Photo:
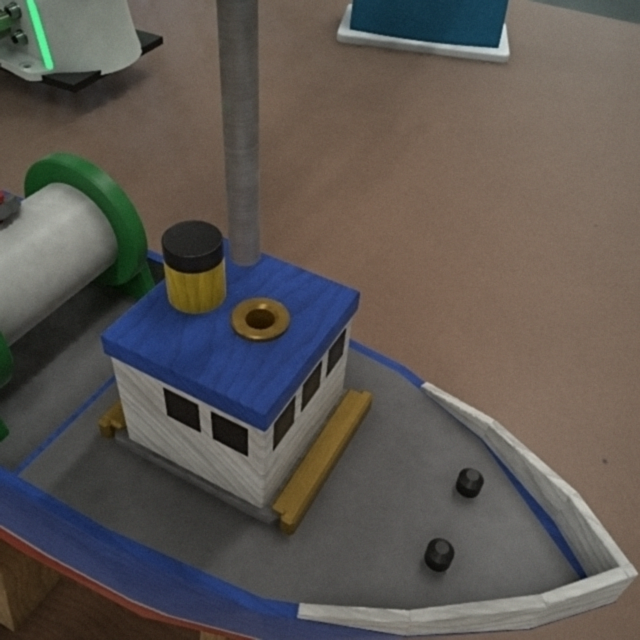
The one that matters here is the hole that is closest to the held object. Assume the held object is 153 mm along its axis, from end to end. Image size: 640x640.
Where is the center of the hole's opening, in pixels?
(260, 316)

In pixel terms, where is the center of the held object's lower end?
(245, 261)

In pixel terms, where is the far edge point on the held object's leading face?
(245, 252)

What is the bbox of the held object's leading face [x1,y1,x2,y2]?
[230, 252, 259, 270]

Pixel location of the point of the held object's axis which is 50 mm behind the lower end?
(239, 71)

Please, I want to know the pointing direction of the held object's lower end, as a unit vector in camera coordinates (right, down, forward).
[-0.05, 0.72, 0.69]

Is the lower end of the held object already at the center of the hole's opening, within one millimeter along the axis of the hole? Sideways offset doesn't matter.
no

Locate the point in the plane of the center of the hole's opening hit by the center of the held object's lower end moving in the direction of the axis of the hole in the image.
(246, 323)

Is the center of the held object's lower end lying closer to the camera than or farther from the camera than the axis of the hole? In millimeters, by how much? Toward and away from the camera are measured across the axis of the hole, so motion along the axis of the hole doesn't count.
closer, 2.7 mm

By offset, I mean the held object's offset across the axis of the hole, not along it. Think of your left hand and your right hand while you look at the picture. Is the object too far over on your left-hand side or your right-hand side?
It's too far over on the left-hand side.

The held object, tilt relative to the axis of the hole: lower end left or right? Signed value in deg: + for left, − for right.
-1
